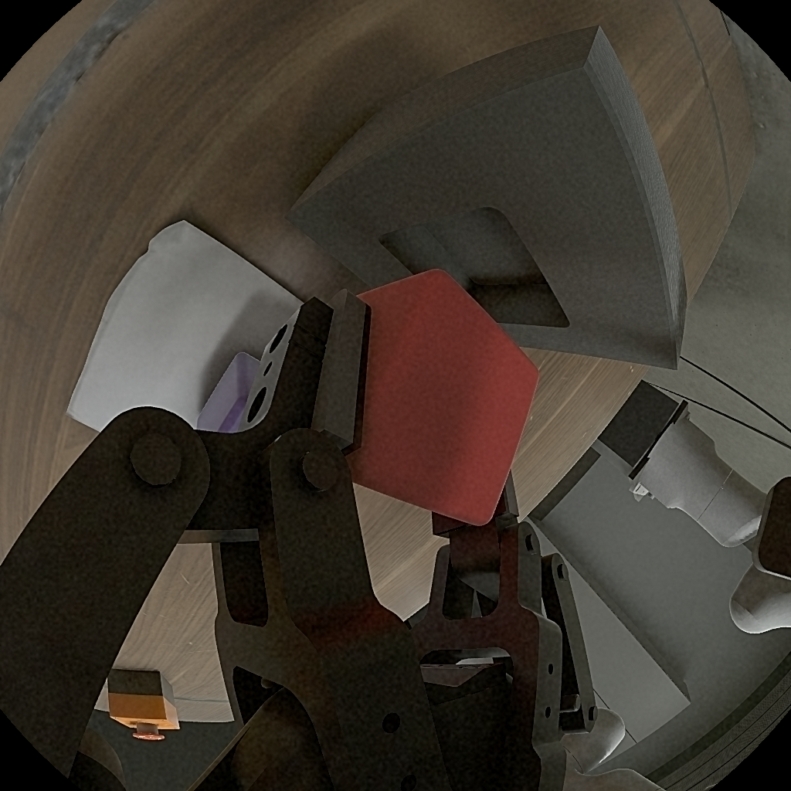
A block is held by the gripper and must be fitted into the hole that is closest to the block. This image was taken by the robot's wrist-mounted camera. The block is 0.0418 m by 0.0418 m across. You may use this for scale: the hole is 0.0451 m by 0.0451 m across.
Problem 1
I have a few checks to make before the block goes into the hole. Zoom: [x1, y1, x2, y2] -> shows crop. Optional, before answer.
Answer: [220, 150, 690, 620]
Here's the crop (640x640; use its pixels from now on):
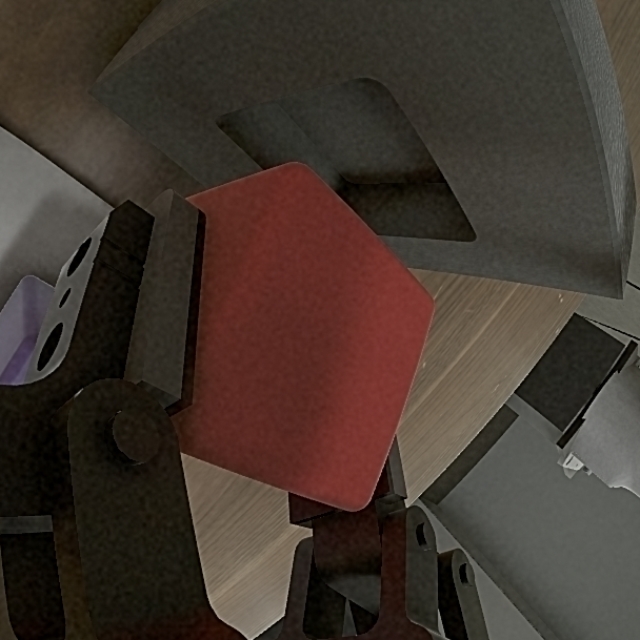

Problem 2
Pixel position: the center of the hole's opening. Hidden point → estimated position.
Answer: (345, 174)

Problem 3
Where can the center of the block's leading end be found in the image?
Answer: (297, 245)

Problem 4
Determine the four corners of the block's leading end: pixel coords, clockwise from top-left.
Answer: (162, 202), (303, 151), (440, 298), (293, 297)

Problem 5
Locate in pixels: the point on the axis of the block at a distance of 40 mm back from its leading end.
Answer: (212, 446)

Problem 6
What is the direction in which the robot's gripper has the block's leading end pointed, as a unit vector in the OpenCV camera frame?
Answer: [0.39, -0.90, 0.22]

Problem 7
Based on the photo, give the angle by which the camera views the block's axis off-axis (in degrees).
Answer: 65°

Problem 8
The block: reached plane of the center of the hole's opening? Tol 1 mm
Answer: no

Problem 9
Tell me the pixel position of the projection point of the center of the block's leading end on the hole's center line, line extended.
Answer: (306, 253)

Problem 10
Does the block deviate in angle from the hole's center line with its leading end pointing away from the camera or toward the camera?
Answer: away

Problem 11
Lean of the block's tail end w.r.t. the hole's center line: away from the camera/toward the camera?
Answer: toward

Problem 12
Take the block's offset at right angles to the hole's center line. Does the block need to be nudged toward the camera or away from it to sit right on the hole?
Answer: Away from it

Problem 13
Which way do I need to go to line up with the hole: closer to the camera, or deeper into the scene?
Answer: Deeper into the scene.

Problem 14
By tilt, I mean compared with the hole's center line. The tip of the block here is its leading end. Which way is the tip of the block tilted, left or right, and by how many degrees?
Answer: Left, 4 degrees

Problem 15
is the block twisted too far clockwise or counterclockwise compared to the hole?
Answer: counterclockwise
